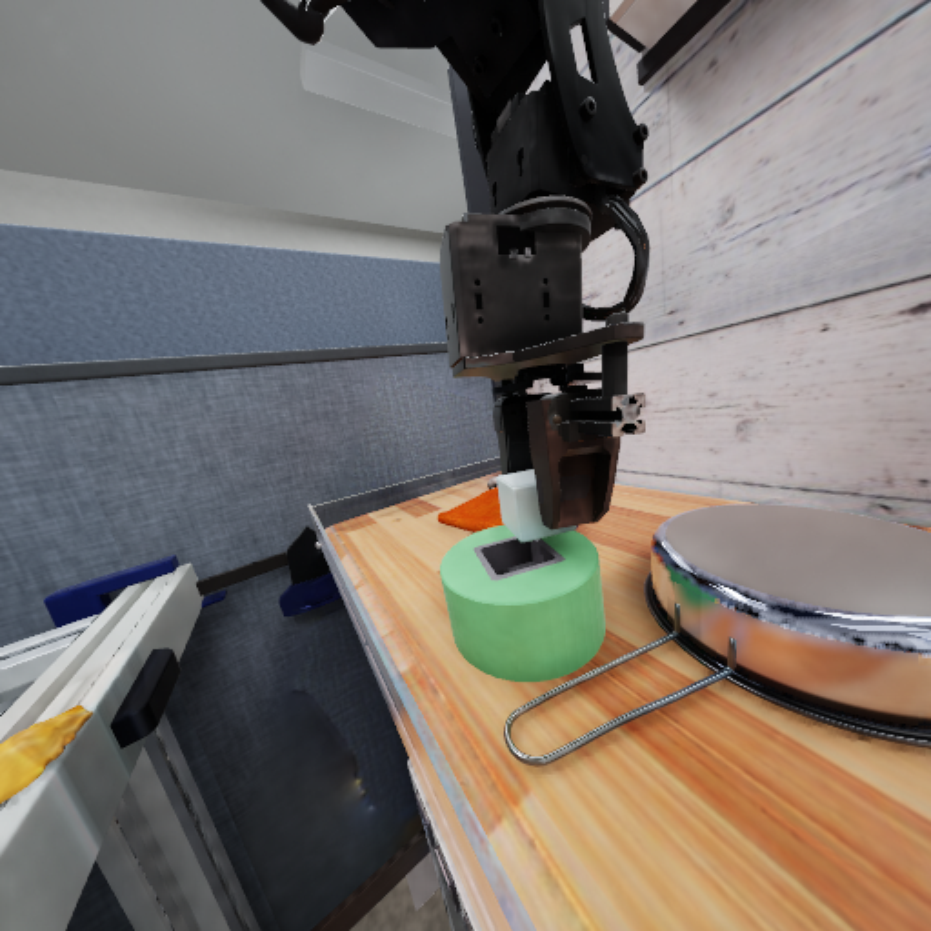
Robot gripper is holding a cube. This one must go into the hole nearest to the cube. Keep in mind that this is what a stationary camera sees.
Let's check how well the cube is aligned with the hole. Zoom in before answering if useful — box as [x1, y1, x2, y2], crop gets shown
[450, 410, 660, 620]
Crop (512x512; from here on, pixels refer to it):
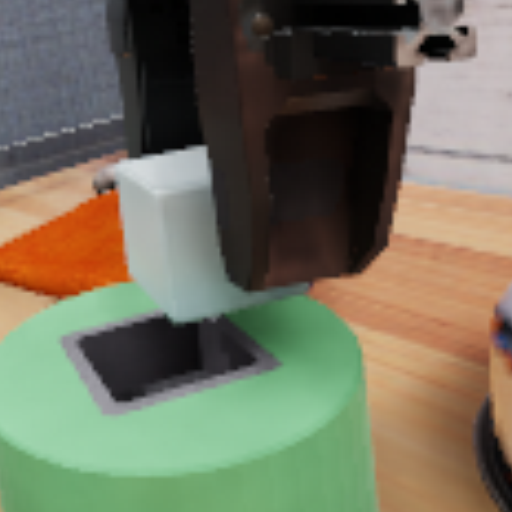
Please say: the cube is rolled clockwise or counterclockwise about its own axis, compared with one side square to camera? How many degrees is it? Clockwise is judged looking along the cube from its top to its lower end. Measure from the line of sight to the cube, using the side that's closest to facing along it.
22° counterclockwise
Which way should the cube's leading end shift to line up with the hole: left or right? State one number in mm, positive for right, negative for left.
-11.1
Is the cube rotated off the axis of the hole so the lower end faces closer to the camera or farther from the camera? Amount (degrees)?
0°
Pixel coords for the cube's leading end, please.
(213, 285)
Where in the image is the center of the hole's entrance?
(160, 350)
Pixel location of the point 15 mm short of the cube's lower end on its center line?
(204, 207)
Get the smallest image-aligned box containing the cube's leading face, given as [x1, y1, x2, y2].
[127, 249, 313, 329]
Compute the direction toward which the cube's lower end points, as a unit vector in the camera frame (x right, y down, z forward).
[0.16, 0.97, 0.19]
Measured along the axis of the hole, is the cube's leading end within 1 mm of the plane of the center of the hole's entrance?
no
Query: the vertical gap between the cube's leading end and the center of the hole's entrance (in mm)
10.6
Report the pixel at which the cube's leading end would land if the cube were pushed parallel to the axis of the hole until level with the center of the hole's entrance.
(220, 338)
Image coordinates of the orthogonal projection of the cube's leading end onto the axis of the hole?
(152, 297)
